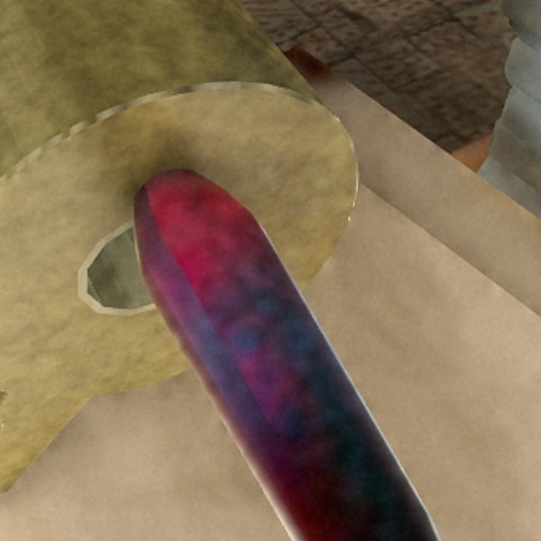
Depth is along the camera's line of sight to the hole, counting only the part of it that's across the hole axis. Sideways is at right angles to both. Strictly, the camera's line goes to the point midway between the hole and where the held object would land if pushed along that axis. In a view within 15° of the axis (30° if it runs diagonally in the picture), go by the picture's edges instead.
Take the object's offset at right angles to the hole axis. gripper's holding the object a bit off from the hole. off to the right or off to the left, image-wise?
to the right
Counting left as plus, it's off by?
-6.7 mm
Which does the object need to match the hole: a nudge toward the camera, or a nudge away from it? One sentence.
It needs a nudge away from the camera.
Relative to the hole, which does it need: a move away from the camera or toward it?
away
